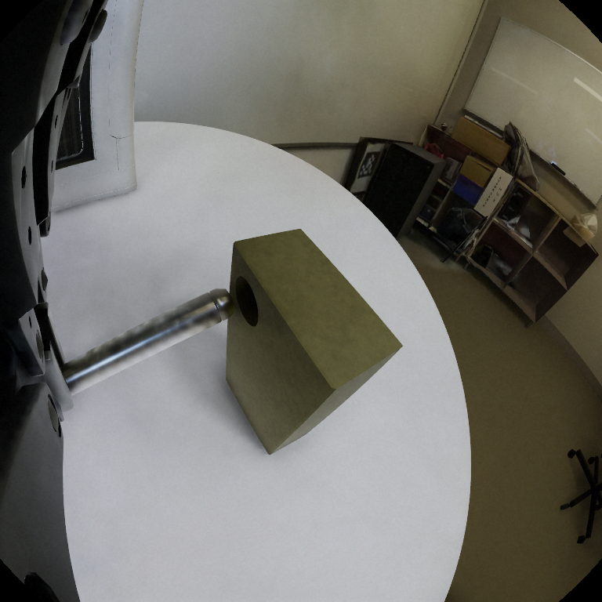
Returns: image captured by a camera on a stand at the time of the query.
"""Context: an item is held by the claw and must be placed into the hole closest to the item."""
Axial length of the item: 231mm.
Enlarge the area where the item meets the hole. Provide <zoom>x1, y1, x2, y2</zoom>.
<zoom>120, 200, 280, 360</zoom>
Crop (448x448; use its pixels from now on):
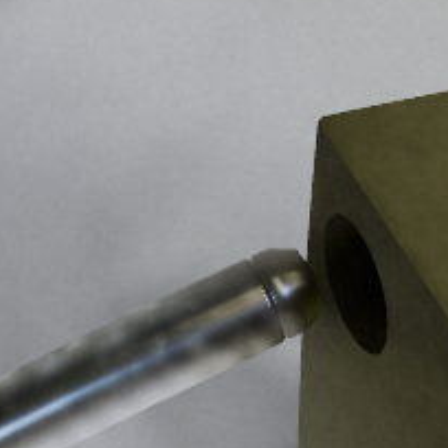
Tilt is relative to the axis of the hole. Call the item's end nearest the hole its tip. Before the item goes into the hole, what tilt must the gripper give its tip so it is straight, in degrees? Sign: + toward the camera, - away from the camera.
-8°
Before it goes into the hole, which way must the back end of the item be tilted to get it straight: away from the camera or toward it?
The back end must be tilted 8° toward the camera.
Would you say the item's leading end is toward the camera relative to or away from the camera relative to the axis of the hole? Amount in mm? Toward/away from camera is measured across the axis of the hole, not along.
Away, 10.6 mm
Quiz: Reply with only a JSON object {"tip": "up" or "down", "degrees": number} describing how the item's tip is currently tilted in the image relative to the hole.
{"tip": "up", "degrees": 5}
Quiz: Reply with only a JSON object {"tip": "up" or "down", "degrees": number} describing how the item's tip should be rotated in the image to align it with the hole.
{"tip": "down", "degrees": 5}
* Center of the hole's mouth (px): [353, 285]
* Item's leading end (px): [316, 277]
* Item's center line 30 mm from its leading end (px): [86, 376]
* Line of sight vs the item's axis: 80 degrees
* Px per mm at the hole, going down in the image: 9.4
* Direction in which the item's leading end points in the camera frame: [0.84, -0.38, 0.38]
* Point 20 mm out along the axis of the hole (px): [175, 344]
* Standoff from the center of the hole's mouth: 0.3 mm
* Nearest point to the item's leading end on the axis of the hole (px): [350, 286]
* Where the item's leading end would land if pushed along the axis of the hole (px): [319, 276]
